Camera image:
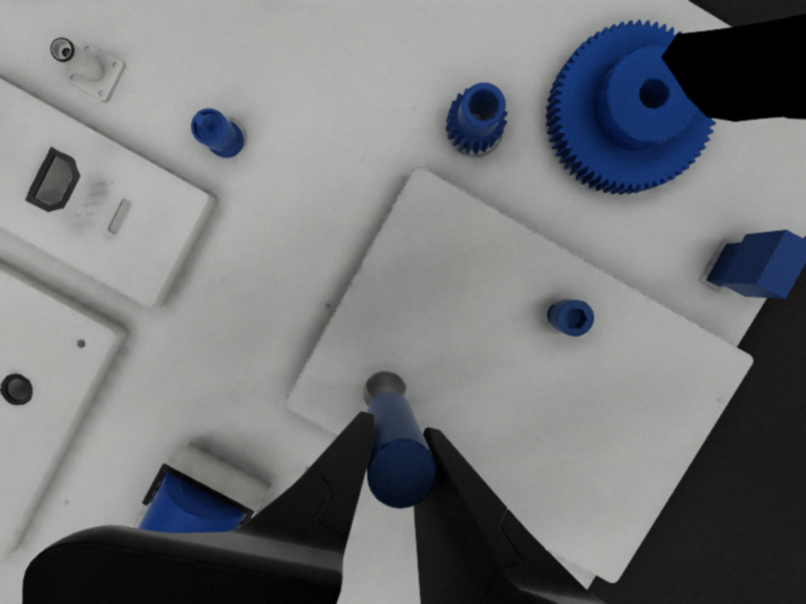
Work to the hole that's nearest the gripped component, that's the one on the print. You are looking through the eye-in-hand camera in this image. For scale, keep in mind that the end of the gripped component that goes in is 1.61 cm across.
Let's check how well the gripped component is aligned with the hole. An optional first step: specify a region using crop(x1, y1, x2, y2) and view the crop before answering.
crop(290, 310, 480, 500)
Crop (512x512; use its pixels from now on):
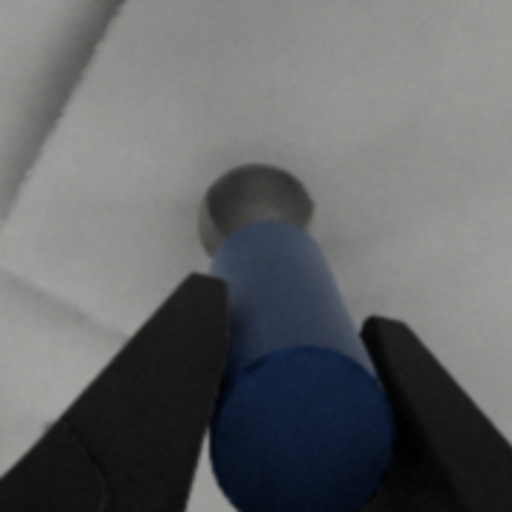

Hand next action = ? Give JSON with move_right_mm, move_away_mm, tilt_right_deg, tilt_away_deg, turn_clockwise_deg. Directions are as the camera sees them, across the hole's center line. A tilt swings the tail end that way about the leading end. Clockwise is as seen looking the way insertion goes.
{"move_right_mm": -2.5, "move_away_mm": -3.3, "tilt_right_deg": -5, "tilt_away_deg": 5, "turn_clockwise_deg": 0}
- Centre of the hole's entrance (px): (256, 222)
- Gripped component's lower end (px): (268, 279)
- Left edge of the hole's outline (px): (198, 216)
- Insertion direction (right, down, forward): [0.00, -0.06, 1.00]
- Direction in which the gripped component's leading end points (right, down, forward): [-0.09, 0.01, 1.00]
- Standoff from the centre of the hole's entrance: 13.7 mm
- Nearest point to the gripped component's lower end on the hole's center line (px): (252, 253)
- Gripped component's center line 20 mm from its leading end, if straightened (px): (263, 341)
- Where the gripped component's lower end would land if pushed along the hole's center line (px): (271, 246)
